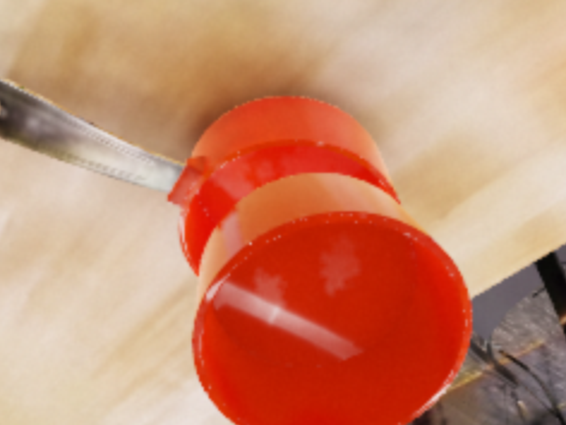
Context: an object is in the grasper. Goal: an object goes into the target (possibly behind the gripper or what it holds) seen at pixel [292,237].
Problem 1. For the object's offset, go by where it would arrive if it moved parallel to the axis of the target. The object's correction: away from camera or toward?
Away from the camera.

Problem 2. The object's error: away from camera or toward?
Toward the camera.

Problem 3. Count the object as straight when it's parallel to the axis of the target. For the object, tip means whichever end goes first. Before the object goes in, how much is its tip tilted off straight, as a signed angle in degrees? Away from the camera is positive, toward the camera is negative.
+15°

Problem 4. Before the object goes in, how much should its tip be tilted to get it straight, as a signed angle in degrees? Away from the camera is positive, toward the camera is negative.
-15°

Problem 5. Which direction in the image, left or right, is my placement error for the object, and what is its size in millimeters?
Right, 5 mm

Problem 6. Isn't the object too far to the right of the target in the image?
Yes

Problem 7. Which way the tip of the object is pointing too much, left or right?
It points too much to the left.

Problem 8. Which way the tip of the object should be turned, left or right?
It should be turned to the right.
